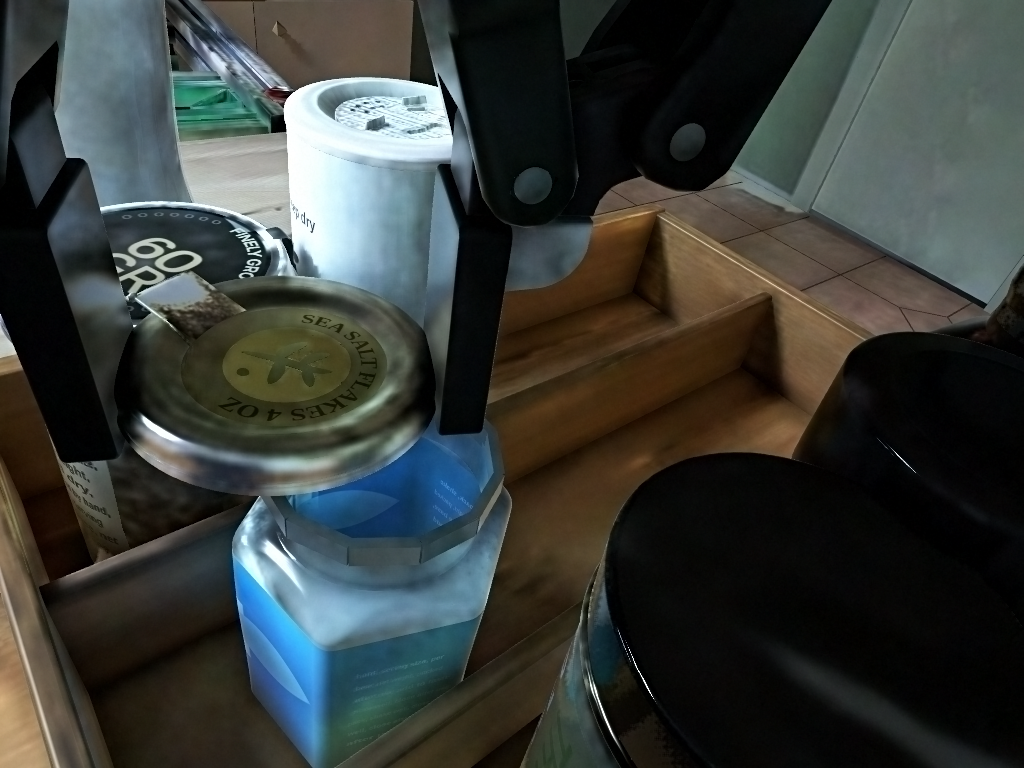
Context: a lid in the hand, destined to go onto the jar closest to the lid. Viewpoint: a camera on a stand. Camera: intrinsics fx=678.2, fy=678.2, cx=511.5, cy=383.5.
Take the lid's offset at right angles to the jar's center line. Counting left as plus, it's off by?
16.0 mm
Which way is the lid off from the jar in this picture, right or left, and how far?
Left, 16.0 mm
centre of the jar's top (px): [385, 449]
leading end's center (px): [287, 382]
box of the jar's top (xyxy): [257, 373, 503, 548]
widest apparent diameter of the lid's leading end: 325 px
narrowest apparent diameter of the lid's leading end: 197 px
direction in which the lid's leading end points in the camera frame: [-0.16, 0.77, 0.62]
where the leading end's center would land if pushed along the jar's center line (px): [290, 440]
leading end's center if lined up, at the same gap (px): [388, 393]
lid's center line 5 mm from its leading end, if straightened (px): [285, 358]
